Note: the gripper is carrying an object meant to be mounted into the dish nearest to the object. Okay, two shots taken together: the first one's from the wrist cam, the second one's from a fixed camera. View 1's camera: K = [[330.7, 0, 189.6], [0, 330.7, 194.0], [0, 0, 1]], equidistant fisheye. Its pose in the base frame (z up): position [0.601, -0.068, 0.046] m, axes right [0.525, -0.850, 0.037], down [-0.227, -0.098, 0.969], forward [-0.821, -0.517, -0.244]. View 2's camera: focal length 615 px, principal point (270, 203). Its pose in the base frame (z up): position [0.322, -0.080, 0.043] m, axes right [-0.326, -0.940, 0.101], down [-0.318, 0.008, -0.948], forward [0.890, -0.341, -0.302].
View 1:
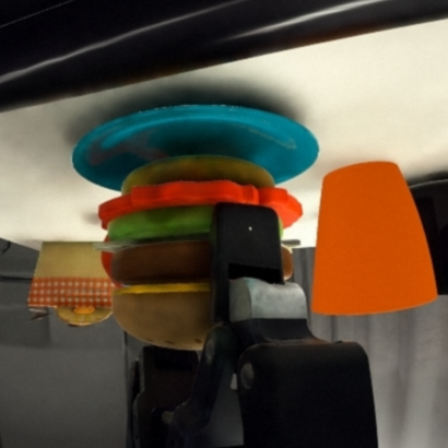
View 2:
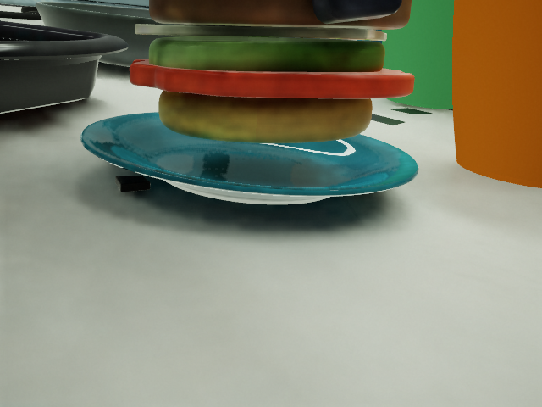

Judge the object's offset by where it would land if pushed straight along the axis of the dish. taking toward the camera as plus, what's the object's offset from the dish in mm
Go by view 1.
-4.3 mm

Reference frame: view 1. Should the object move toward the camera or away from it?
toward

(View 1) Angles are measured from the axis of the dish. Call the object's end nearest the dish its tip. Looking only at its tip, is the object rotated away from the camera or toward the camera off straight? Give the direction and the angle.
Away from the camera, 4.8°

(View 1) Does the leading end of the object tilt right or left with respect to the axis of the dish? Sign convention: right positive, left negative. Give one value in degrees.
0.9

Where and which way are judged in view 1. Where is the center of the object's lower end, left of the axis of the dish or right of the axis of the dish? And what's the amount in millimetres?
right, 0.5 mm

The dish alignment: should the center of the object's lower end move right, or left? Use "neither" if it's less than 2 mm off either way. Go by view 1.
neither
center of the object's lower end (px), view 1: (198, 183)
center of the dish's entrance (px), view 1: (196, 168)
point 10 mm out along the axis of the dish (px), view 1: (197, 192)
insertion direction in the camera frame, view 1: [-0.04, -0.97, 0.24]
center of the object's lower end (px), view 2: (265, 129)
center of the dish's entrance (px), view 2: (251, 142)
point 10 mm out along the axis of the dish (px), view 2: (254, 109)
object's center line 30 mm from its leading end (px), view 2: (267, 23)
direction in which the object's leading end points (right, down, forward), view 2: [-0.03, 0.96, 0.27]
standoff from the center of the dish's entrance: 4.8 mm
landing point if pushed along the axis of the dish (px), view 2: (263, 144)
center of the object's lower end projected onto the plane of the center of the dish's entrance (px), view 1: (197, 171)

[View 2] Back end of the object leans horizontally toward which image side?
Left
